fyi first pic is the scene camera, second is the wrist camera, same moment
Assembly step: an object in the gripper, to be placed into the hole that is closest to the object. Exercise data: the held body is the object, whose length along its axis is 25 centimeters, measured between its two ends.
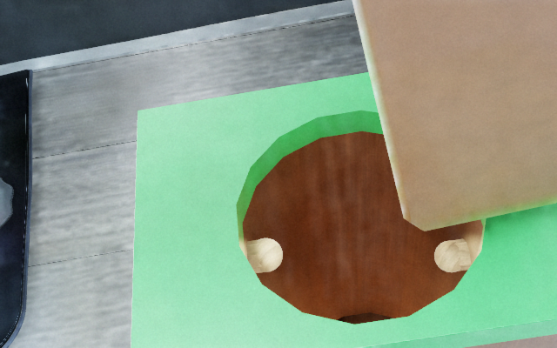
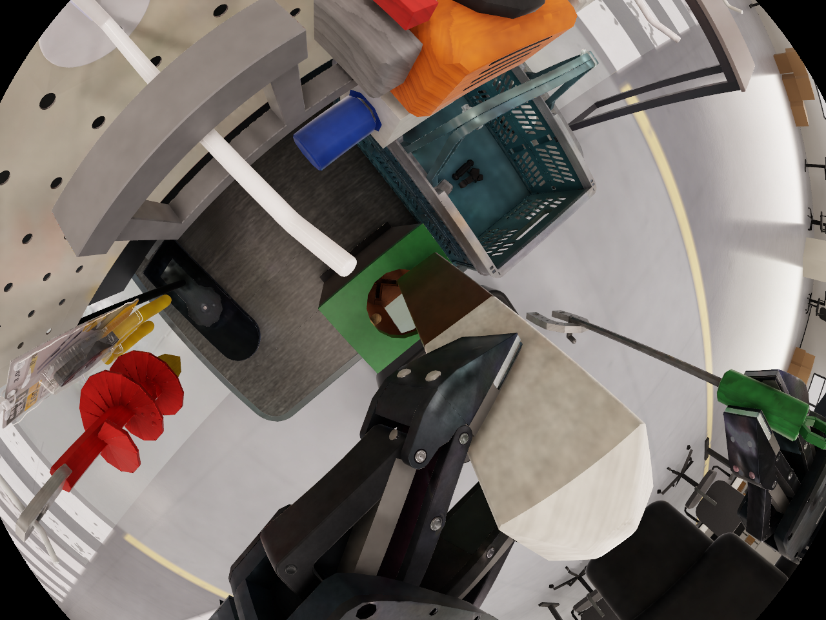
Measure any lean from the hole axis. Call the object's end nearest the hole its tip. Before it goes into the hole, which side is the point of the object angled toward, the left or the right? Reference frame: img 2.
It's angled toward the right.
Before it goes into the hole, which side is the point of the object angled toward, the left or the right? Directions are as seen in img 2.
It's angled toward the right.
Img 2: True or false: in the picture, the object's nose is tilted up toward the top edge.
True
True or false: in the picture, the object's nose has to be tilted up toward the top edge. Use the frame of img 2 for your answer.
False
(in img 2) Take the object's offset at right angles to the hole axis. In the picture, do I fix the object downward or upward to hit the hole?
Fix it downward in the picture.
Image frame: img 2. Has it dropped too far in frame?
No
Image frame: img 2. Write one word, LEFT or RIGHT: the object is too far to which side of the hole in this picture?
RIGHT
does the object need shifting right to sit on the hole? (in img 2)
no
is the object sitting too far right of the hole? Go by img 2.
yes
